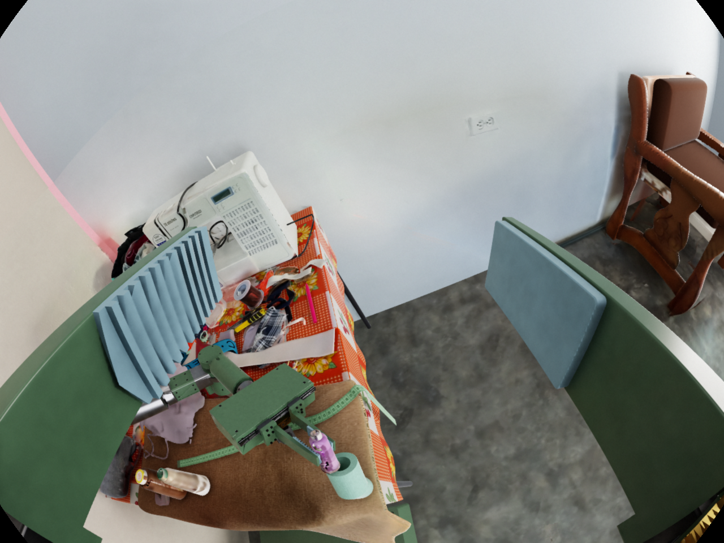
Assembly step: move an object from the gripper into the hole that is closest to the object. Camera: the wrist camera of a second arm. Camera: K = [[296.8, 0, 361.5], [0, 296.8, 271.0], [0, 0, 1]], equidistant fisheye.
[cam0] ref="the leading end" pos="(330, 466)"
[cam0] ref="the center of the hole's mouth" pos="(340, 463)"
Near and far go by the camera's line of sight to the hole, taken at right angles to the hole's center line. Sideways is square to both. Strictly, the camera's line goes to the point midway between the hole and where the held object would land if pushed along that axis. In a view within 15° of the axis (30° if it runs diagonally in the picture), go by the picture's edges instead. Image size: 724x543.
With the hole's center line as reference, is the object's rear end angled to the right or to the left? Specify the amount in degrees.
2° right
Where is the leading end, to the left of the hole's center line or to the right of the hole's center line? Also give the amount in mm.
14 mm left
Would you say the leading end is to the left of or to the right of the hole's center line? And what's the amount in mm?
14 mm left
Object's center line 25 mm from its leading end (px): (325, 455)
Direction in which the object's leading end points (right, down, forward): [0.22, 0.96, 0.19]
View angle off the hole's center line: 47°
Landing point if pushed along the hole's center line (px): (331, 467)
